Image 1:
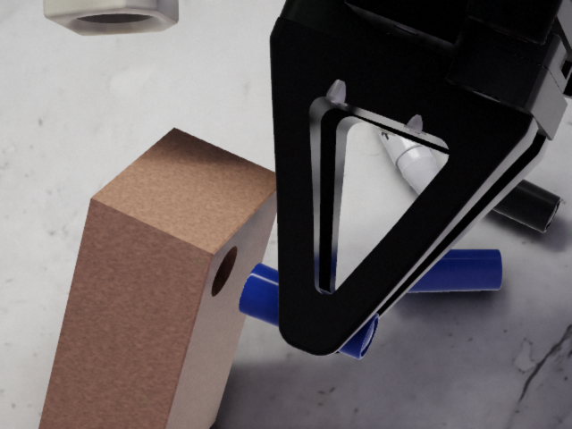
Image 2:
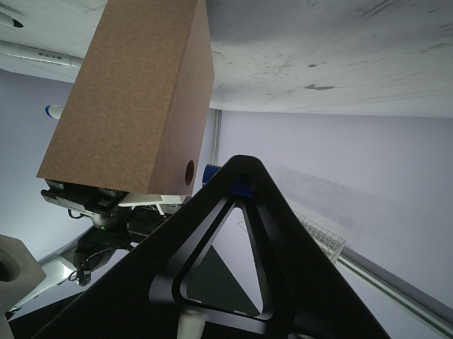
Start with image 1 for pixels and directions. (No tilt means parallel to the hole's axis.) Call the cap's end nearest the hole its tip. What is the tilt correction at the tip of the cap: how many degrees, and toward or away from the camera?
2° toward the camera
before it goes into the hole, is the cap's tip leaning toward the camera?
no
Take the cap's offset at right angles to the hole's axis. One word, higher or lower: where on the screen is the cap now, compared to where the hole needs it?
lower
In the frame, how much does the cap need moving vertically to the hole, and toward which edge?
1.0 mm, toward the top edge
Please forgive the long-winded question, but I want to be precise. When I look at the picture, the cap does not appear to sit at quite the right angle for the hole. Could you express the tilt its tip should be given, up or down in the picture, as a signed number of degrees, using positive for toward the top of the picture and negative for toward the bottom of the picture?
+2°
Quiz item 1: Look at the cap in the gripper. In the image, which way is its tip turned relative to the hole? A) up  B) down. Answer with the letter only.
B
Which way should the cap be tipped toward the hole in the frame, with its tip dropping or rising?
rising
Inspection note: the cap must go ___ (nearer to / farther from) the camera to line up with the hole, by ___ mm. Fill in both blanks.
Farther from, 1.6 mm
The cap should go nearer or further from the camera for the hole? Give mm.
Further, 1.6 mm.
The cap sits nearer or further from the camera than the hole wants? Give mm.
Nearer, 1.6 mm.
